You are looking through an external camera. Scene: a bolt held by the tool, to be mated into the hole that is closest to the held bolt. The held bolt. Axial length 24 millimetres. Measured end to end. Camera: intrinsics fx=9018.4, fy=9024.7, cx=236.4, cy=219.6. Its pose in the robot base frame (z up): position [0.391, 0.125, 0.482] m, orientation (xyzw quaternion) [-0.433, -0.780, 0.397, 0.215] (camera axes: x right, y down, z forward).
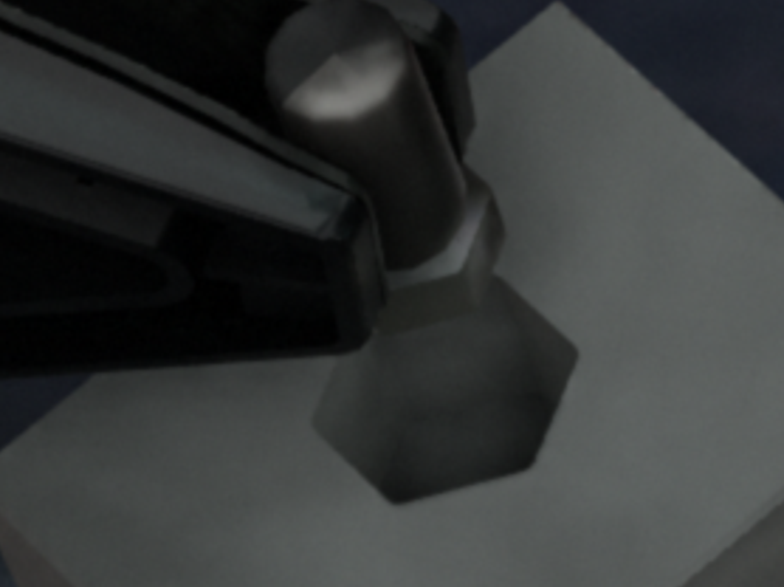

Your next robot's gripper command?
It's lined up and straight, so slide it straight in.

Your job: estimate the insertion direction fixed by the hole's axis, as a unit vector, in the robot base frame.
[-0.40, 0.00, -0.92]

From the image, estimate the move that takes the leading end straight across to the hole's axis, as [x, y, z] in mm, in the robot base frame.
[0.3, -1.5, -0.1]

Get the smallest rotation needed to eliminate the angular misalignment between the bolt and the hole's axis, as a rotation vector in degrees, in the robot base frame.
[0, -1, 0]

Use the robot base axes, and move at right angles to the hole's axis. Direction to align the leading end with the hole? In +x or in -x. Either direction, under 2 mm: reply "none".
none
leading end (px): (419, 265)
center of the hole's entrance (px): (444, 388)
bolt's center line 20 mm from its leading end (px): (345, 91)
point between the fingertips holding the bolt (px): (383, 155)
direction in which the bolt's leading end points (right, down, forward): [0.24, 0.52, 0.82]
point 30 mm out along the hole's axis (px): (344, 127)
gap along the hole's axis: 15 mm
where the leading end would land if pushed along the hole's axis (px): (467, 392)
